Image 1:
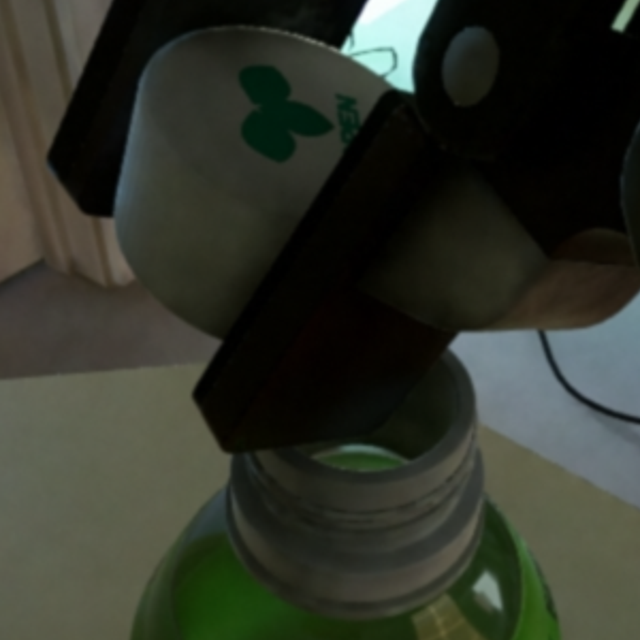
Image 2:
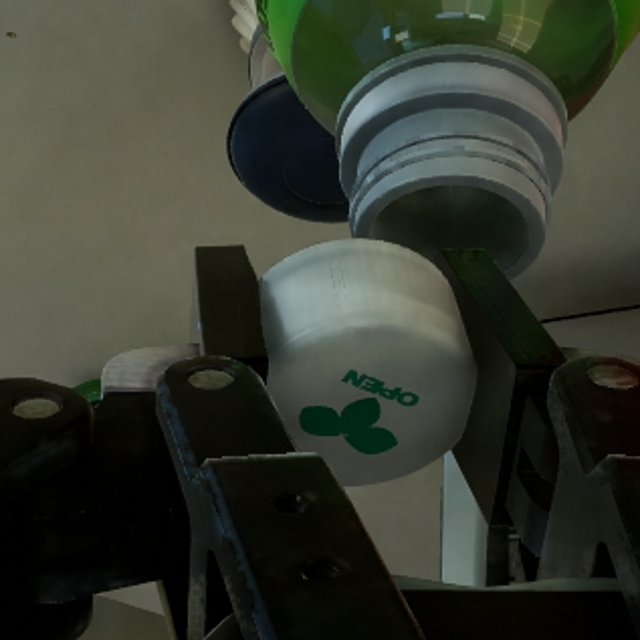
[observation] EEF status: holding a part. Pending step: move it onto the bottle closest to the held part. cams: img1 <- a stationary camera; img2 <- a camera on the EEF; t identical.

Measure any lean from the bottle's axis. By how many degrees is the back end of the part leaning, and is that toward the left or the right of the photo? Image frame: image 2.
11°, toward the right.

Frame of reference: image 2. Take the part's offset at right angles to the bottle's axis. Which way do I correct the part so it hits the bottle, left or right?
right

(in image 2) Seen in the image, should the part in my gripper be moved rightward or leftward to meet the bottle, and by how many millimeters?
Rightward, 13.3 mm

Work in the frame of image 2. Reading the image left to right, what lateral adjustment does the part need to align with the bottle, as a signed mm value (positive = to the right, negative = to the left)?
+13.3 mm

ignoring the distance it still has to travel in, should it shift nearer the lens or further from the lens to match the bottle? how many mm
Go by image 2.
nearer the lens, 3.2 mm

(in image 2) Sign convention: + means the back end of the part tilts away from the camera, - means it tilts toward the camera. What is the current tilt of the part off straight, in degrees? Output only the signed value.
-13

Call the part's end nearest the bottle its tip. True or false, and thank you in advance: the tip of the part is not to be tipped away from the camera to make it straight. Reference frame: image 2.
True
